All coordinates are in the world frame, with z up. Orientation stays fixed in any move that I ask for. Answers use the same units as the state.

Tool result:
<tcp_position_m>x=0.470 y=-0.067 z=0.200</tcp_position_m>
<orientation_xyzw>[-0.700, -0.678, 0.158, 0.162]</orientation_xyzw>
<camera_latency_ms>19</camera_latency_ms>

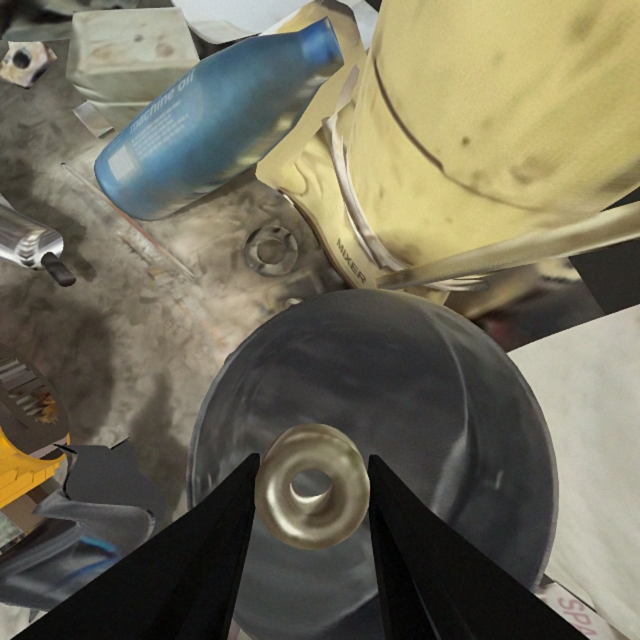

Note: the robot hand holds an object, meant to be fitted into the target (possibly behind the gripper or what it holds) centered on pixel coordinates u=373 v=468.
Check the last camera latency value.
19 ms
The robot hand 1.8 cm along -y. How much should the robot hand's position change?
x=0.000 y=-0.018 z=0.000
